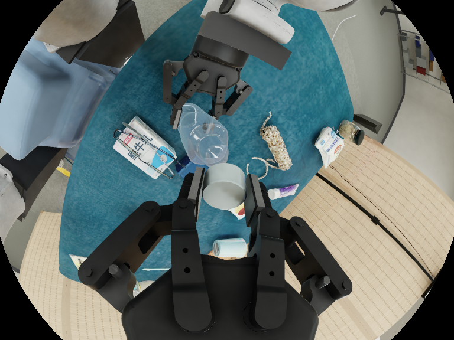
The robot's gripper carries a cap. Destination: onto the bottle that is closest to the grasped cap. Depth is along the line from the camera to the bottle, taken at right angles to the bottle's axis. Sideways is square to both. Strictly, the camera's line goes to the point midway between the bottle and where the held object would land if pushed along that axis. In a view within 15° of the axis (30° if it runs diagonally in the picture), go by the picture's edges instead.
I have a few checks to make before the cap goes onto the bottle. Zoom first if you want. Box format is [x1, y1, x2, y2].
[170, 130, 270, 230]
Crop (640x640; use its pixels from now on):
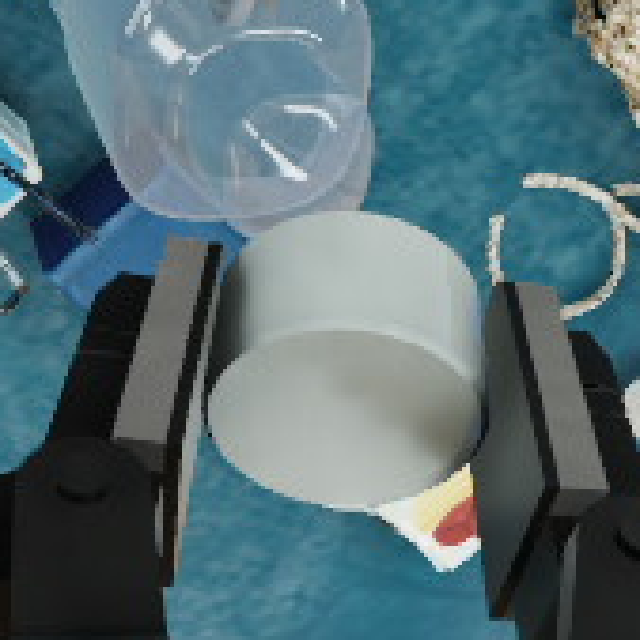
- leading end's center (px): (349, 315)
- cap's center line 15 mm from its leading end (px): (345, 405)
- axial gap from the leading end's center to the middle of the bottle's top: 38.0 mm
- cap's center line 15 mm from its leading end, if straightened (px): (398, 386)
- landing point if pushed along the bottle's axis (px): (256, 180)
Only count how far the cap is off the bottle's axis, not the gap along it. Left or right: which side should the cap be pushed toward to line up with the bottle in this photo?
right
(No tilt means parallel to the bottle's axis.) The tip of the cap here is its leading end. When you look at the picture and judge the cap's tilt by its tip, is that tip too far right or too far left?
The tip is too far right.
